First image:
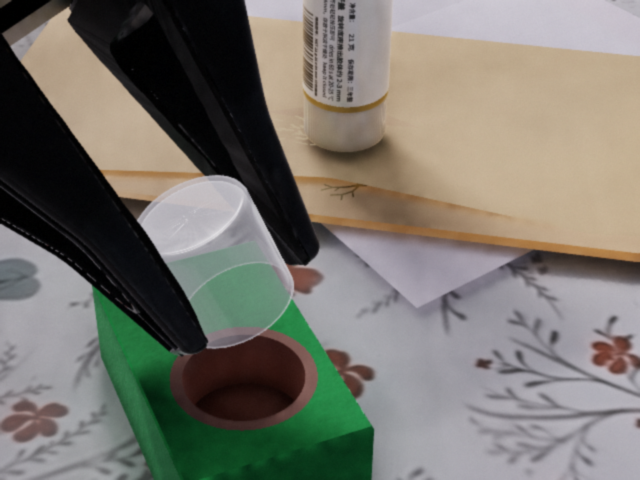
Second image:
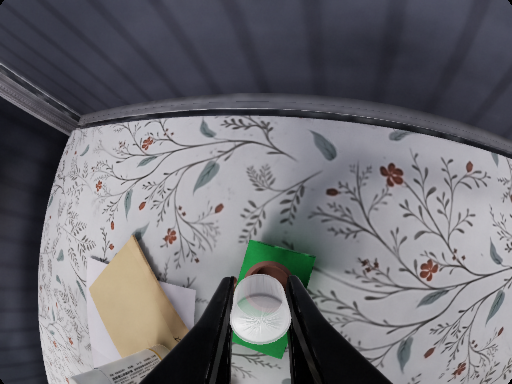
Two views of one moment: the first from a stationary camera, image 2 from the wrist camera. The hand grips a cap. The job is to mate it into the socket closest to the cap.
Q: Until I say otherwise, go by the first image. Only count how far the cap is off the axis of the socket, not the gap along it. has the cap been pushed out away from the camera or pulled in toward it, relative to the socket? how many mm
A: pushed out away from the camera, 2 mm

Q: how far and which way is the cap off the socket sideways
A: 1 mm left

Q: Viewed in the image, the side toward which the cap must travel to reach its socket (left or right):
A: Right

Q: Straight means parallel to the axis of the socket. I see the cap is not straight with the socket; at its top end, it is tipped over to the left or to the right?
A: It is tipped to the left.

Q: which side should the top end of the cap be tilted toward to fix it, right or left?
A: right
